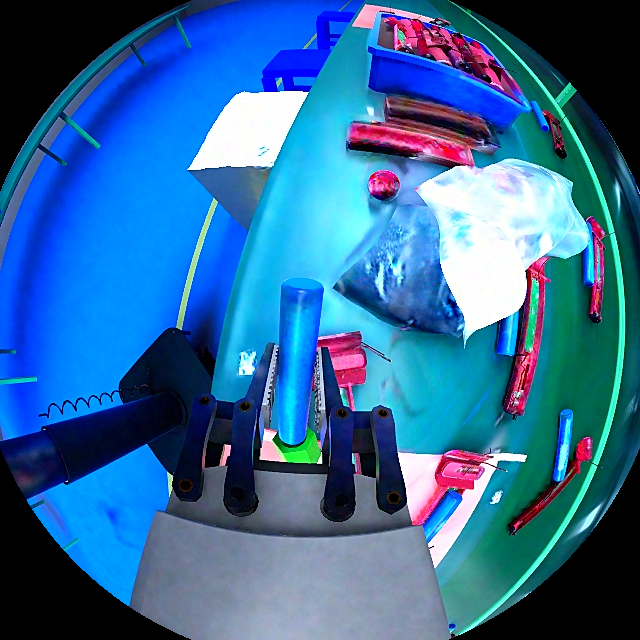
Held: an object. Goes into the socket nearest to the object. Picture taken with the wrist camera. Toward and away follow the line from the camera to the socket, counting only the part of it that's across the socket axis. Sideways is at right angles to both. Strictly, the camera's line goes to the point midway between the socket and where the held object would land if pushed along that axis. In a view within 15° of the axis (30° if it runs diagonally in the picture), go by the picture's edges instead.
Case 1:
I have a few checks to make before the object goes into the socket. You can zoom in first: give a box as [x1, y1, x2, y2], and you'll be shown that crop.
[220, 340, 330, 450]
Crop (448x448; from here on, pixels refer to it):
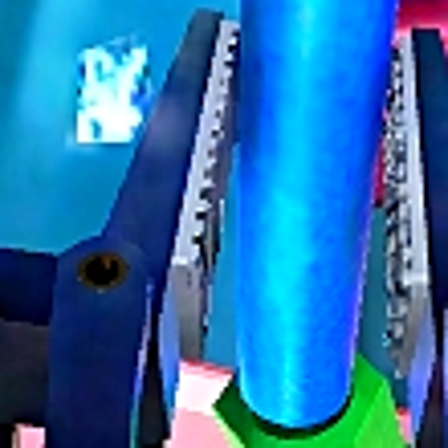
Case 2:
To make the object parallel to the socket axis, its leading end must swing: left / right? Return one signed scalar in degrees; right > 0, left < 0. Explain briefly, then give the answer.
Leading end at (294, 386)
50 mm back along its center line: (302, 238)
If it were straight, that would be at (239, 234)
The difference has a component of 57.6 px right
At about 5.23 px/mm, that's 57.6 / 5.23 = 11.0 mm
Its tail end leans asin(11.0 / 50) = 13° that way, so its leading end points left
=> +13
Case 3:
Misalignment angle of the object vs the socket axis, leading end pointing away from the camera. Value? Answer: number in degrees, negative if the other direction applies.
+6
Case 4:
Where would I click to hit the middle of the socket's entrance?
(298, 394)
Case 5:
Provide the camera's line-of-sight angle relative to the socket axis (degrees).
38 degrees
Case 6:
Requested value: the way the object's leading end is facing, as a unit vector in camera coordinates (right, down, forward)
[-0.11, 0.88, 0.46]
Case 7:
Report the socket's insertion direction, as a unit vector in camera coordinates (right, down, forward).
[0.13, 0.89, 0.44]
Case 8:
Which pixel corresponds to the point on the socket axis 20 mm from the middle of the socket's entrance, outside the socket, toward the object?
(278, 341)
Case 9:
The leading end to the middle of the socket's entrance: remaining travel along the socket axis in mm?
3.7 mm
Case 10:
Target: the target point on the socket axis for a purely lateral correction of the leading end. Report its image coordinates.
(294, 384)
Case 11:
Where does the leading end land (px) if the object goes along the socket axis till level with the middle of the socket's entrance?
(297, 395)
